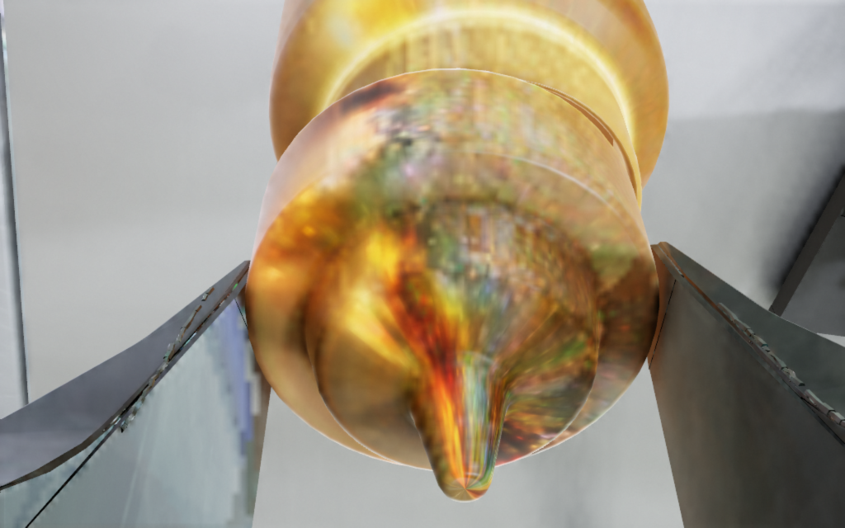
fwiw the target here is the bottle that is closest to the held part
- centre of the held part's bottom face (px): (448, 240)
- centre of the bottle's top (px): (479, 217)
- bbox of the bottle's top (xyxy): [315, 72, 643, 336]
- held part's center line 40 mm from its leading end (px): (456, 424)
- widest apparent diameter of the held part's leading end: 377 px
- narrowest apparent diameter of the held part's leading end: 314 px
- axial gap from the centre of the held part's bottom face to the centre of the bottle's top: 4.8 mm
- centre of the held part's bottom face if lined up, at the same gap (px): (481, 236)
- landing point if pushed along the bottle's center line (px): (447, 221)
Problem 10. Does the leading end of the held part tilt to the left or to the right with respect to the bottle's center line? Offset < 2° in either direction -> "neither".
neither
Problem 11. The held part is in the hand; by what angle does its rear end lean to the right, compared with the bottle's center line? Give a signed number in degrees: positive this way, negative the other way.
-1
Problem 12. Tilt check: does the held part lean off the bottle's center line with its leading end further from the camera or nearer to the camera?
further
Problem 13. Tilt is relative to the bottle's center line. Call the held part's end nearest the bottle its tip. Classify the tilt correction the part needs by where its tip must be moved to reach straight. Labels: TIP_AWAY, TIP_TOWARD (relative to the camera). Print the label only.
TIP_TOWARD
